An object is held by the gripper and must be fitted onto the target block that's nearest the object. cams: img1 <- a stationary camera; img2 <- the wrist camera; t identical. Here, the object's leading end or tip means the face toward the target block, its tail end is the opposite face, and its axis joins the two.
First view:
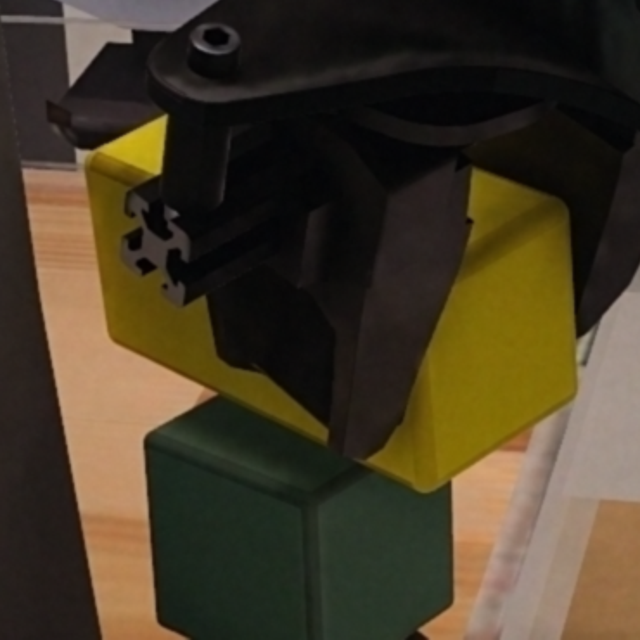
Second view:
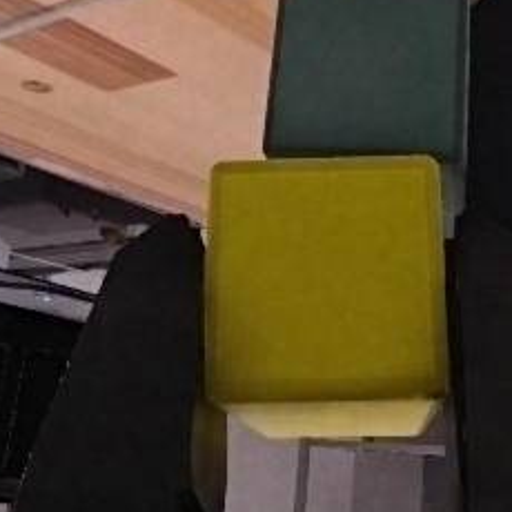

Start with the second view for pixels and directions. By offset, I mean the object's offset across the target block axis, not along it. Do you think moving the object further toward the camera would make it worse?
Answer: Yes
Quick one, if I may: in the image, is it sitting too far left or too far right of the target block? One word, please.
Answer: left
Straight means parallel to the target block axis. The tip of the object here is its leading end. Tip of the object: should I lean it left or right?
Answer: Right.
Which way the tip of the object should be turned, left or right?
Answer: It should be turned to the right.
